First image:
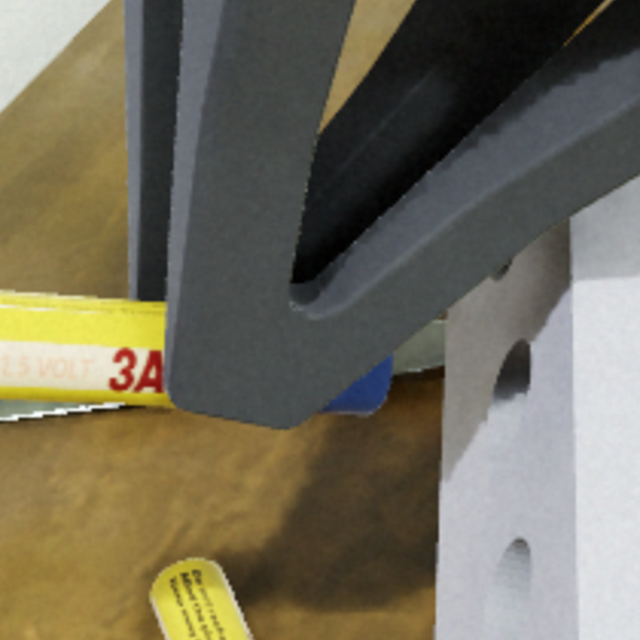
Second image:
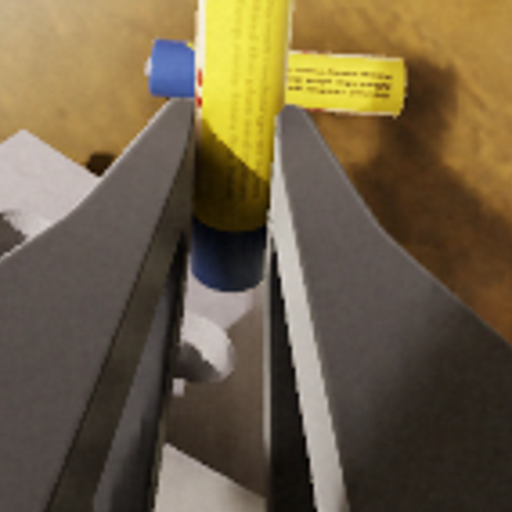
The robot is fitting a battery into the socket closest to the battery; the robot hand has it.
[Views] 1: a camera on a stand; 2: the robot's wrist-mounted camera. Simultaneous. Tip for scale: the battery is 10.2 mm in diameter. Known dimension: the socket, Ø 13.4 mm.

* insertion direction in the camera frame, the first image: [0.95, 0.22, 0.21]
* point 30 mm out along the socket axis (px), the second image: [277, 184]
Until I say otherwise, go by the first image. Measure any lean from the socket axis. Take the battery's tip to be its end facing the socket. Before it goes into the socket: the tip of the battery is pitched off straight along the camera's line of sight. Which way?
Away from the lens
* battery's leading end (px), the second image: [229, 274]
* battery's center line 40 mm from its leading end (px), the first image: [7, 345]
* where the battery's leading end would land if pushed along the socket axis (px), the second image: [189, 345]
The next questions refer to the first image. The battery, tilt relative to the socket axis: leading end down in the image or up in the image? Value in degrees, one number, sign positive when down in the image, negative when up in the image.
-9
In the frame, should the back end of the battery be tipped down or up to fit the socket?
up
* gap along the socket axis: 14.5 mm
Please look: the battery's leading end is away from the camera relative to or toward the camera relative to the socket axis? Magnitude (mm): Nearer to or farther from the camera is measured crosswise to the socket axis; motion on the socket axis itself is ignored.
away, 0.1 mm
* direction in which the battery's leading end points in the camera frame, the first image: [0.88, 0.02, 0.47]
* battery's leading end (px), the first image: [379, 367]
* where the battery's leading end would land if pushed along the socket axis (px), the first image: [507, 399]
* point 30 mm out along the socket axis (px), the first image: [236, 331]
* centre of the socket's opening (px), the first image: [508, 399]
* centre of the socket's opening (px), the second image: [188, 345]
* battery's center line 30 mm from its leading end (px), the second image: [241, 69]
